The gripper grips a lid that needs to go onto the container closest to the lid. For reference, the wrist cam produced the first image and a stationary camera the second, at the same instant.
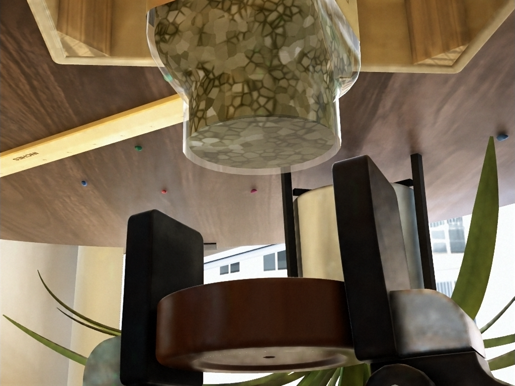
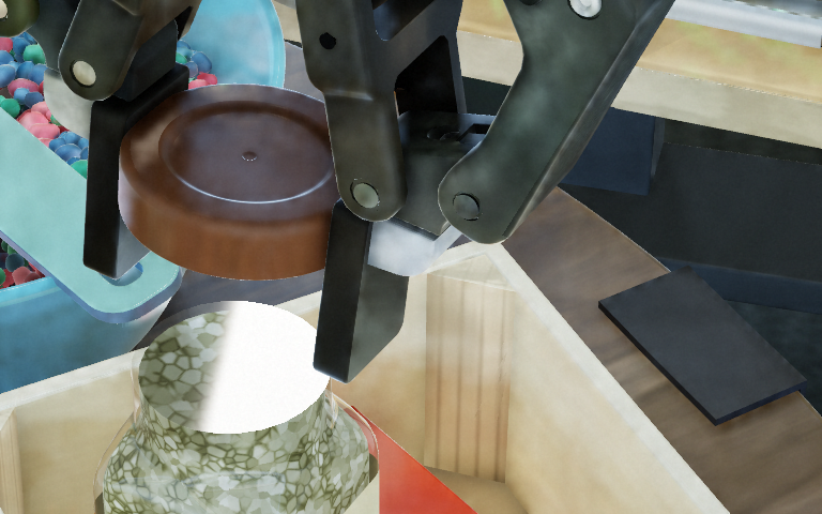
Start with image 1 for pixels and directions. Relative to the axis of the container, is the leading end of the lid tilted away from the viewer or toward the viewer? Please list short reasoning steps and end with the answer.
If it were straight, the lid would be seen about 83° from end-on
It's seen about 78° from end-on
Its back end leans 83 - 78 = 5° toward the viewer, so its leading end points away from the viewer
Answer: Away
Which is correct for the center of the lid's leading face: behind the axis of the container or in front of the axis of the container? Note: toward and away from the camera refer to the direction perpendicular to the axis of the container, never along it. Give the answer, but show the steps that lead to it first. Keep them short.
Image 1: leading end at (267,303), container at (261,150)
Image 2: leading end at (246,205), container at (231,364)
Let g be the gap along the axis, d the offset away from image 1's camera, and s the offset to the right in image 1
s ≈ 0.2 mm
In image 1 it looks 31.8 mm out along the axis: 0.93 g + 0.37 d = 31.8
In image 2 it looks 3.6 mm across the axis (right is positive): -0.86 d + 0.51 s = 3.6
Solving: g = 35.8 mm, d = -4.1 mm
Answer: In front
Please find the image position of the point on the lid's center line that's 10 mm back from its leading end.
(269,353)
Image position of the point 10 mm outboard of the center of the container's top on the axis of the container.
(263,191)
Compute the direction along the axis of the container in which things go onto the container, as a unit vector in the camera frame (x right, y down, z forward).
[-0.03, -0.95, 0.30]
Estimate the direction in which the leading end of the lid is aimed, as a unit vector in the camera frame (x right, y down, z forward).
[-0.02, -0.92, 0.39]
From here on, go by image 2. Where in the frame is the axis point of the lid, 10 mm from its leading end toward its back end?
(249,159)
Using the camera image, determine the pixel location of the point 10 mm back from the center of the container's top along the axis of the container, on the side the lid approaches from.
(229,323)
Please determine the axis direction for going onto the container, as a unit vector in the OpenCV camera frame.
[-0.01, 0.77, 0.64]
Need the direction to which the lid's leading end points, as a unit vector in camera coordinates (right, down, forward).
[-0.09, 0.80, 0.59]
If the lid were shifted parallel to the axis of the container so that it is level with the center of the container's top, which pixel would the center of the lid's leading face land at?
(250,357)
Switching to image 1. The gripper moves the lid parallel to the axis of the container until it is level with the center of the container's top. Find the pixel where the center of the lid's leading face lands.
(262,143)
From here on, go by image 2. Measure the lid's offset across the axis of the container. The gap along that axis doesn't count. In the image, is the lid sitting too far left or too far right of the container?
Right
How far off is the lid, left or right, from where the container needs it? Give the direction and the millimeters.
3.6 mm right
